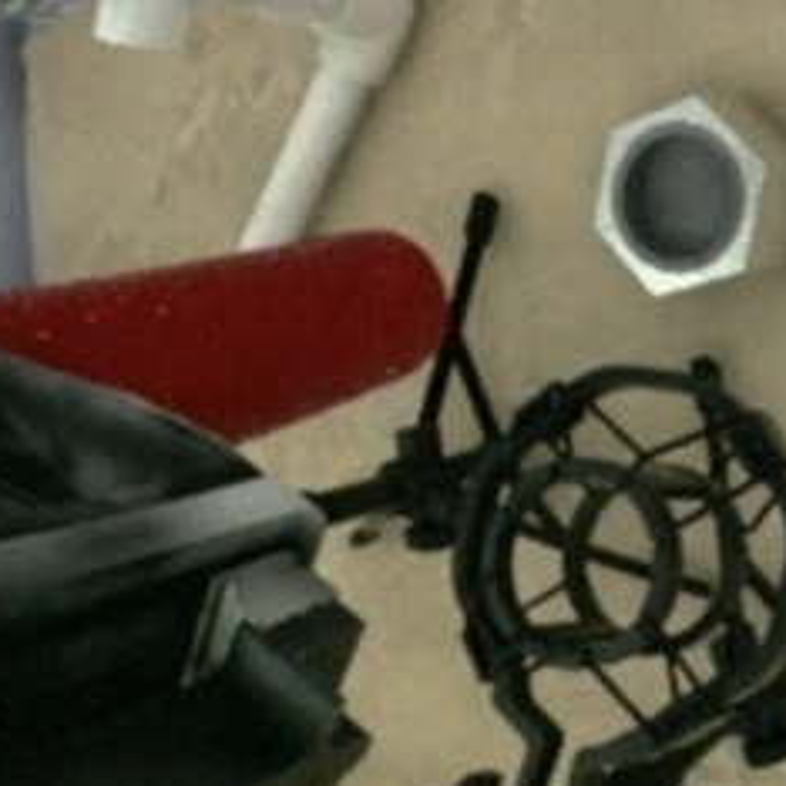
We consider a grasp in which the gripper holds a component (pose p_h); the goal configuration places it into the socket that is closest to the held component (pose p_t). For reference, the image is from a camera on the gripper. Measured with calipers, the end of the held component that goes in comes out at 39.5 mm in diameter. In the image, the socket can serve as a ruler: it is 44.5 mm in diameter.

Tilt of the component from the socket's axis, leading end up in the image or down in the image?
up
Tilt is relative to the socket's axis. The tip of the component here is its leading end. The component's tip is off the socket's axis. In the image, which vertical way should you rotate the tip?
Down
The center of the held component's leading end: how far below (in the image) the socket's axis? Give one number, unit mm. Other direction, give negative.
21
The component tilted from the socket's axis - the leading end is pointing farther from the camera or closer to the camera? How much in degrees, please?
10° farther
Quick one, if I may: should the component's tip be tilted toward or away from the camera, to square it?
Toward
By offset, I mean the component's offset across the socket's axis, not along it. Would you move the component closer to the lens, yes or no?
Yes
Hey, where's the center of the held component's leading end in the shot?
(384, 302)
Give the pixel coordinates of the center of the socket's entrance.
(676, 197)
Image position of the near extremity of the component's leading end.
(449, 297)
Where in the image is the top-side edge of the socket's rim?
(668, 133)
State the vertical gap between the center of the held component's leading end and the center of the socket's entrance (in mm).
135
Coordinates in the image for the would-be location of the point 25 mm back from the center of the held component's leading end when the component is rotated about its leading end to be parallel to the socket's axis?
(309, 311)
